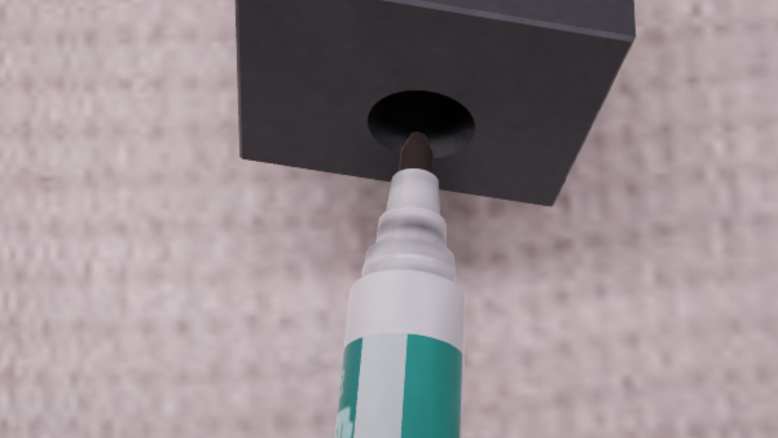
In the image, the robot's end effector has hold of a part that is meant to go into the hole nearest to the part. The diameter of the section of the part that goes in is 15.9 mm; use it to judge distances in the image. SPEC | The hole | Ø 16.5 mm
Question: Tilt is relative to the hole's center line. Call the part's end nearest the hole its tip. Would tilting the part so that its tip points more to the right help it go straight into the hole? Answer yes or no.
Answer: yes
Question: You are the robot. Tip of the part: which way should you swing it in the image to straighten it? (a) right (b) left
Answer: a
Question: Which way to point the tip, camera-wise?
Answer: Away from the camera.
